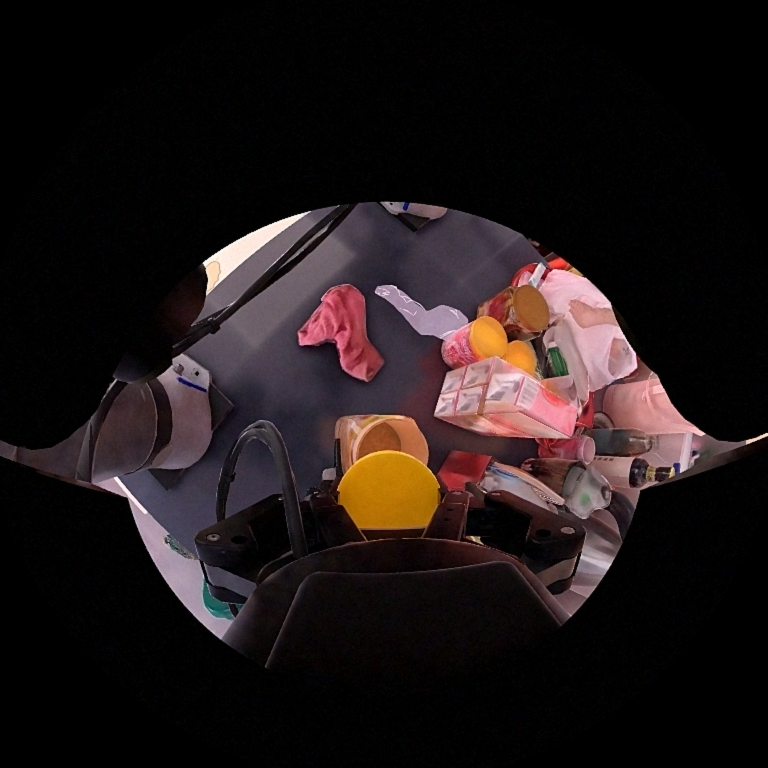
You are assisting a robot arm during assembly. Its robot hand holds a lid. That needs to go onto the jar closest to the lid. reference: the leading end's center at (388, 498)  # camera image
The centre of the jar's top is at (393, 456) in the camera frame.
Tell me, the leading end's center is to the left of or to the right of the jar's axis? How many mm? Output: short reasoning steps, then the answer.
Leading end at (388, 498), jar at (393, 456)
Gap along the axis ≈ 28.9 mm
Pushed straight on, it lands at (375, 487)
Its miss has a component of 18.0 px to the left
Scale that way ≈ 1.38 px/mm
Offset = 18.0 / 1.38 = 13.0 mm
Final answer: 13.0 mm left

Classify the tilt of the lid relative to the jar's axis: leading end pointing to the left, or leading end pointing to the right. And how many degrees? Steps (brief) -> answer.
Leading end at (388, 498)
10 mm back along its center line: (388, 502)
If it were straight, that would be at (393, 503)
The difference has a component of 4.7 px to the left
At about 1.71 px/mm, that's 4.7 / 1.71 = 2.7 mm
Its back end leans asin(2.7 / 10) = 16° that way, so its leading end points to the right
Final answer: 16° right

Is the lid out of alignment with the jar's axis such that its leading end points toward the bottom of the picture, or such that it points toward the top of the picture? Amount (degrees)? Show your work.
Leading end at (388, 498)
10 mm back along its center line: (388, 502)
If it were straight, that would be at (393, 503)
The difference has a component of 0.6 px toward the top of the picture
At about 1.65 px/mm, that's 0.6 / 1.65 = 0.4 mm
Its back end leans asin(0.4 / 10) = 2° that way, so its leading end points toward the bottom of the picture
Final answer: 2° down

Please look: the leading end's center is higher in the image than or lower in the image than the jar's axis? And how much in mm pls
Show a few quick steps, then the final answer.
Leading end at (388, 498), jar at (393, 456)
Gap along the axis ≈ 28.9 mm
Pushed straight on, it lands at (375, 487)
Its miss has a component of 30.1 px toward the bottom of the picture
Scale that way ≈ 1.39 px/mm
Offset = 30.1 / 1.39 = 21.7 mm
Final answer: 21.7 mm lower

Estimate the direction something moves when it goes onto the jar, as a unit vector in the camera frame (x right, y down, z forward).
[-0.28, 0.12, 0.95]

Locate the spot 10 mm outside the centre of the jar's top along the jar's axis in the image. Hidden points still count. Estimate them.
(398, 458)

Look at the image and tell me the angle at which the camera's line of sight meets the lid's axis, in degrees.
14
